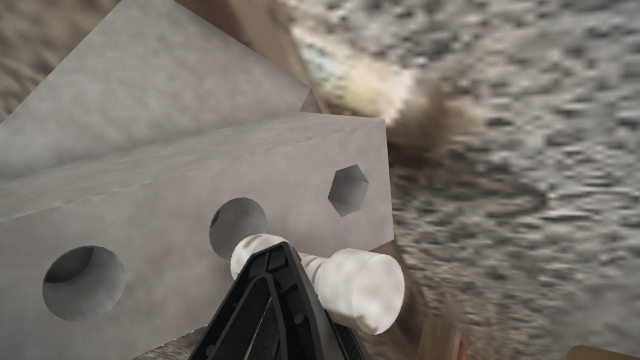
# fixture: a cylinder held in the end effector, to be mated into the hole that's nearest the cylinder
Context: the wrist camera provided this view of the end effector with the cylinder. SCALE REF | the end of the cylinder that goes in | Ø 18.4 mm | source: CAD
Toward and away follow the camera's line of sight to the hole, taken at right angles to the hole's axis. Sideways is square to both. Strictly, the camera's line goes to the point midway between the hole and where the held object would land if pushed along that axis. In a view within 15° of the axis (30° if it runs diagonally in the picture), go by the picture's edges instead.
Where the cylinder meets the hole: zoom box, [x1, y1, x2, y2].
[150, 70, 440, 360]
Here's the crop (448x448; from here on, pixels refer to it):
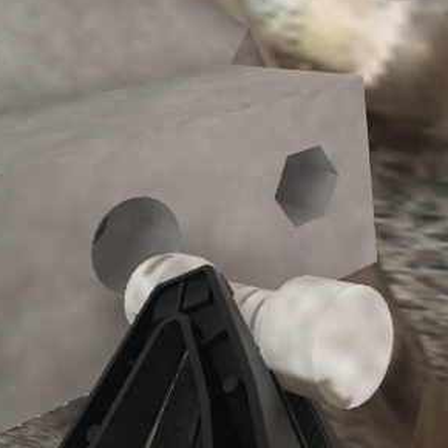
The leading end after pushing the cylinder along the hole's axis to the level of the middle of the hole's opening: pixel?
(151, 292)
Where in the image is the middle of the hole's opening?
(137, 246)
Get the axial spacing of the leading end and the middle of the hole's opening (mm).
3
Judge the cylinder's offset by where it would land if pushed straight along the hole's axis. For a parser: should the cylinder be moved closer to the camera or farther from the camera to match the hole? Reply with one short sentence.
It should be moved closer to the camera.
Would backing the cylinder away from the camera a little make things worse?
Yes
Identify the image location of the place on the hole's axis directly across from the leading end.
(144, 249)
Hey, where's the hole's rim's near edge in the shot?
(98, 225)
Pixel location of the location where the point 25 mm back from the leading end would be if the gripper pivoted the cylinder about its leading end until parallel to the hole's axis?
(230, 335)
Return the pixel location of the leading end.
(158, 296)
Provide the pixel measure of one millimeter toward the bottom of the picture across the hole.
5.0
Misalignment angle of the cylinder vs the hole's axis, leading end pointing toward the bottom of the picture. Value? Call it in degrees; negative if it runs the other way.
8.2
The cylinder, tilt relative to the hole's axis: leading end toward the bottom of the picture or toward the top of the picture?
down
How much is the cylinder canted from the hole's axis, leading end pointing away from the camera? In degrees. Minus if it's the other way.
-0.6
